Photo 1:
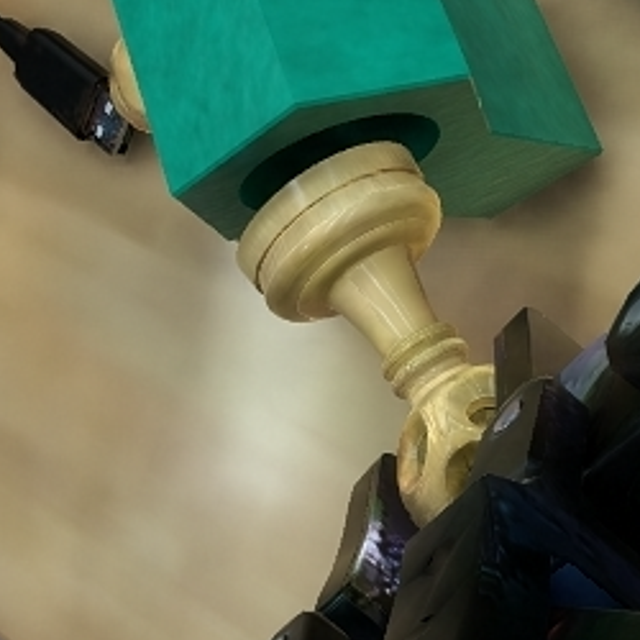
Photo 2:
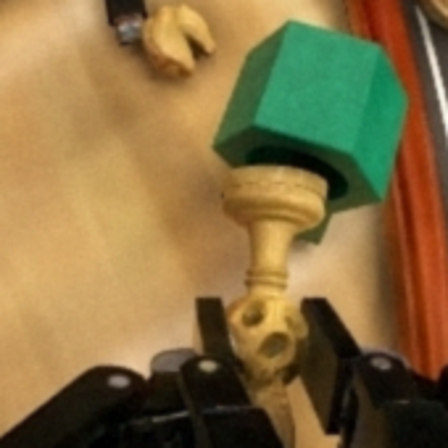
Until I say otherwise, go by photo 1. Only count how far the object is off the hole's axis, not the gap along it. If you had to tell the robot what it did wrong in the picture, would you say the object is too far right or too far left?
I'd say it's too far left.

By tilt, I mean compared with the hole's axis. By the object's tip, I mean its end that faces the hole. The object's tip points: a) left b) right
a

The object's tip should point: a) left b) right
b

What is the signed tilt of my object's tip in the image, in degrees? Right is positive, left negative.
-14°

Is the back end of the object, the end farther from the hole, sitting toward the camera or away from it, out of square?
Toward the camera

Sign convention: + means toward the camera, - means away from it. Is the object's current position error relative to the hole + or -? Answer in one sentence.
The error is -.

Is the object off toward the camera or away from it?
away

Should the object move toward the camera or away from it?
toward
